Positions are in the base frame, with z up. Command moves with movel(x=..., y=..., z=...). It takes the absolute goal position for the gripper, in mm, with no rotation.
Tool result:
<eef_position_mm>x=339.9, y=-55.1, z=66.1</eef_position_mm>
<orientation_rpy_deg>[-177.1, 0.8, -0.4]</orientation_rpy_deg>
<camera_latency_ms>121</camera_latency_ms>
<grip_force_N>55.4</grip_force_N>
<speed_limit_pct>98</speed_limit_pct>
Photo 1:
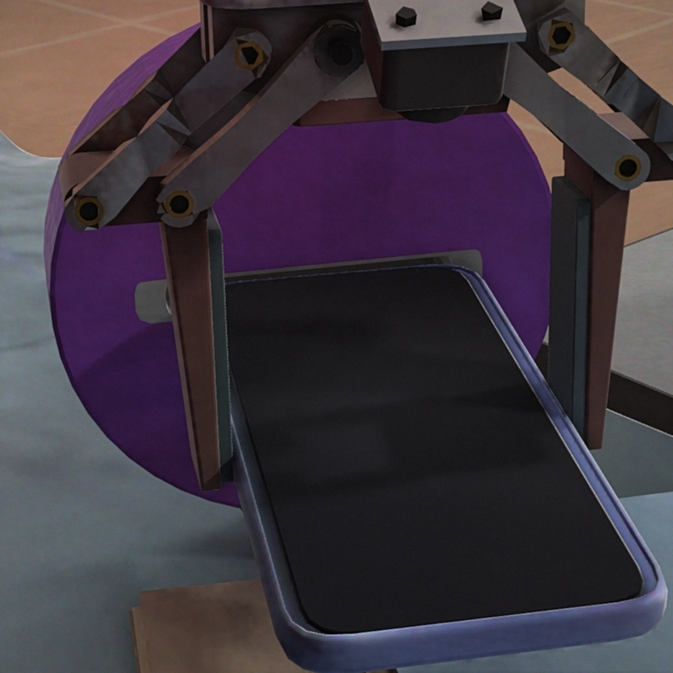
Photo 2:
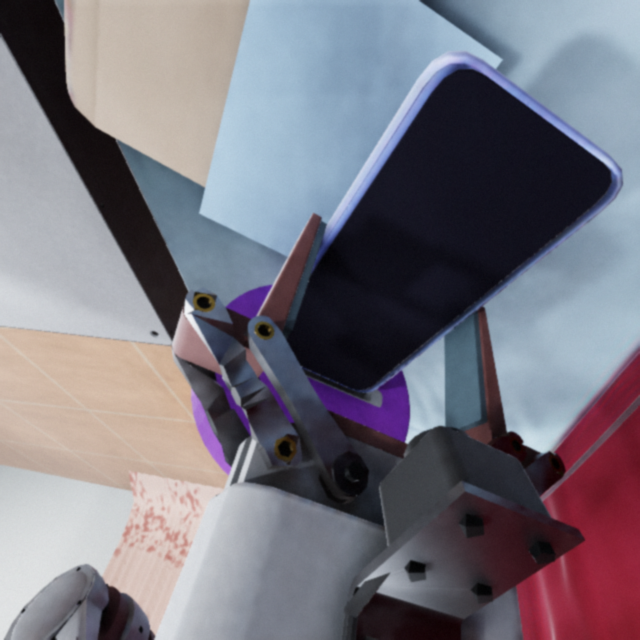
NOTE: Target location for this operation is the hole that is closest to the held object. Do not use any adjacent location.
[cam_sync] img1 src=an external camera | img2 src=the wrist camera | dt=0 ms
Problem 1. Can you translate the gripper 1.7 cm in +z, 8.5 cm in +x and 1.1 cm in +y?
movel(x=424.9, y=-44.1, z=83.1)
